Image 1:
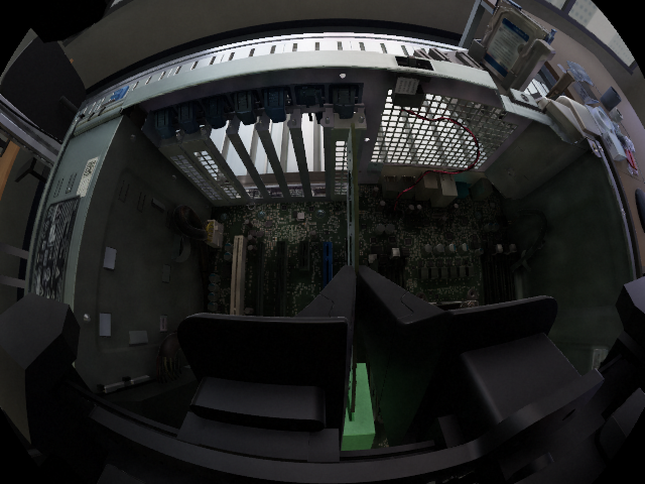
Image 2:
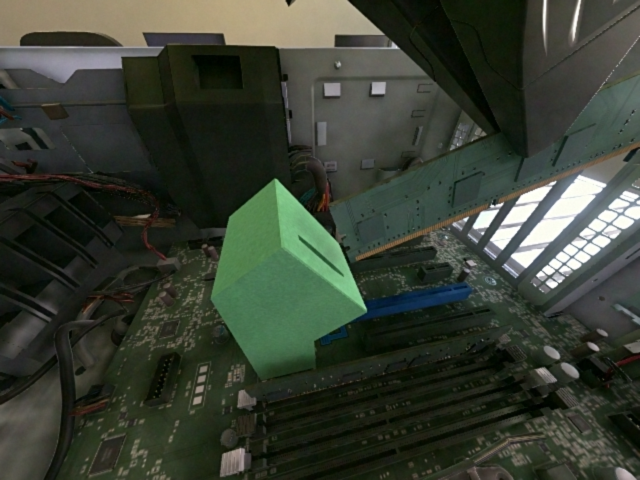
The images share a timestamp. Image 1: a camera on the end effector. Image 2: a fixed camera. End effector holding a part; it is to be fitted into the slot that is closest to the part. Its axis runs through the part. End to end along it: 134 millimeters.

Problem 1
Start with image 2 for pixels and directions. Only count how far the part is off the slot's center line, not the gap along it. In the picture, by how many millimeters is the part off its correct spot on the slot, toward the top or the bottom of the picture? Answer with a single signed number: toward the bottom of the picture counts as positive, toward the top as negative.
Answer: -3.1 mm
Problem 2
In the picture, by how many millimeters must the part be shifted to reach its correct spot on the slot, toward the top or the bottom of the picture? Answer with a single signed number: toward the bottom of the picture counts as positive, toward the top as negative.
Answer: +3.1 mm
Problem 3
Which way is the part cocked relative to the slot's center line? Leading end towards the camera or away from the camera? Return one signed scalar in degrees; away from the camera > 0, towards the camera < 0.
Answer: -11
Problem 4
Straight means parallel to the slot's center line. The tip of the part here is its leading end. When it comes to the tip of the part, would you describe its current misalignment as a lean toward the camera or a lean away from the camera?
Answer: Toward
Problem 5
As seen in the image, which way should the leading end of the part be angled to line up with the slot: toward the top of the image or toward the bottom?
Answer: bottom
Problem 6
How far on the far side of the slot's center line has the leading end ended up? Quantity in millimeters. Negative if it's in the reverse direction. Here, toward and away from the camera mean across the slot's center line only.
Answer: -2.5
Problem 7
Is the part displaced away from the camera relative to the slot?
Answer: No
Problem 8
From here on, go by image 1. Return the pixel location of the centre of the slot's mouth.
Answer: (349, 398)
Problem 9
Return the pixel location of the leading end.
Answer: (350, 394)
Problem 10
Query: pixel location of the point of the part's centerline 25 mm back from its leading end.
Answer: (352, 357)
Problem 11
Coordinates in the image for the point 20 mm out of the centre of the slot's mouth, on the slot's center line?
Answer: (351, 379)
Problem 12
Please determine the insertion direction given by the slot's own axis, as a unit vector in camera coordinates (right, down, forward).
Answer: [0.02, 0.94, 0.35]
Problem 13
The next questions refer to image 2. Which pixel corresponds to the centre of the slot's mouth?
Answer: (323, 258)
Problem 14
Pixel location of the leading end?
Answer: (340, 238)
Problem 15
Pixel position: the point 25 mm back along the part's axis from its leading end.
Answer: (404, 211)
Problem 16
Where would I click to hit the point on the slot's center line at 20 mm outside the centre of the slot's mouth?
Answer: (367, 230)
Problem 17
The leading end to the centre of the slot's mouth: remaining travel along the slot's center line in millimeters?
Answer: 10.6 mm
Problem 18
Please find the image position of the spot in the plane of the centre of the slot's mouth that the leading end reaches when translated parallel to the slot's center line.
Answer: (318, 253)
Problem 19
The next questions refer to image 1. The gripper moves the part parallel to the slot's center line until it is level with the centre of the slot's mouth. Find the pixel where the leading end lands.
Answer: (349, 404)
